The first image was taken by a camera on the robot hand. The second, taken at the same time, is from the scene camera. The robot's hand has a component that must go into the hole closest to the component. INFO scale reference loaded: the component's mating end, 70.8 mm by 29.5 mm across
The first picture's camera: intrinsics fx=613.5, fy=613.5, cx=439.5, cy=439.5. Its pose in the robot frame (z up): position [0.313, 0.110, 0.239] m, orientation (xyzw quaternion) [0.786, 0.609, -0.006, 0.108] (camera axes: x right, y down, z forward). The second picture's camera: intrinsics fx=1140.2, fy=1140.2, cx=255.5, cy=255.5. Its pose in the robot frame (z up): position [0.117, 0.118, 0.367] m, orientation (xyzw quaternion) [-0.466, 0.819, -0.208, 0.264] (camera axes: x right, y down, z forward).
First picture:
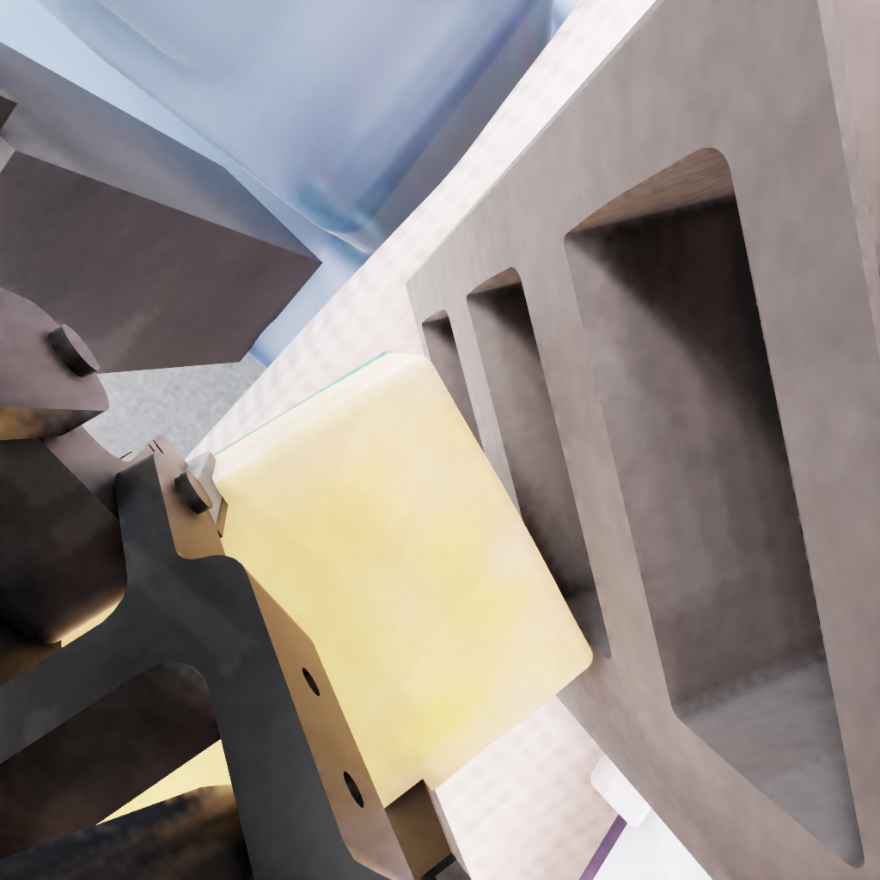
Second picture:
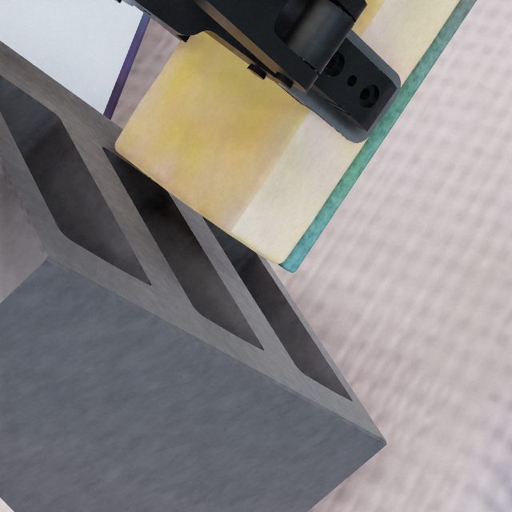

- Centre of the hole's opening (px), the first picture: (532, 462)
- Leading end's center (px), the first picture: (493, 500)
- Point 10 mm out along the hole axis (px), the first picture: (487, 476)
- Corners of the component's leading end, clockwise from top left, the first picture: (390, 348), (431, 346), (604, 663), (536, 605)
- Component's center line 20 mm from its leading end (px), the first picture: (410, 557)
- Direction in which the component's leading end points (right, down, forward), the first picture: [0.82, -0.53, 0.20]
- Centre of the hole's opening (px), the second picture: (180, 244)
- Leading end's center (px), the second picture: (196, 209)
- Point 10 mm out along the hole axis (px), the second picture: (204, 222)
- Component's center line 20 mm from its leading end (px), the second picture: (233, 152)
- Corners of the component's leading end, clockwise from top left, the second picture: (107, 147), (171, 186), (293, 277), (226, 237)
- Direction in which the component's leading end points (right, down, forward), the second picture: [-0.55, 0.83, 0.05]
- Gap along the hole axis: 10.4 mm
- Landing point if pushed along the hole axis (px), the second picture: (171, 232)
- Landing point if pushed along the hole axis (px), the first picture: (541, 485)

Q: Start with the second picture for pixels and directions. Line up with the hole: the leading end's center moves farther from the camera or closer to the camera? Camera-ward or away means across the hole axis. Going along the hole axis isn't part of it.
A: Closer

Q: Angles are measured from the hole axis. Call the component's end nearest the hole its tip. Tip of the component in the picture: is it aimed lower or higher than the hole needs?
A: lower

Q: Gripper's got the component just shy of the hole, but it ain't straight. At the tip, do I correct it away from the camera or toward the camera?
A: Away

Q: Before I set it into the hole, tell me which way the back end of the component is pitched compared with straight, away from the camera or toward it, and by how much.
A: Away from the camera by 9°

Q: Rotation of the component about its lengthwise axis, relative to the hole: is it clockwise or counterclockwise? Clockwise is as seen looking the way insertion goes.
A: Clockwise
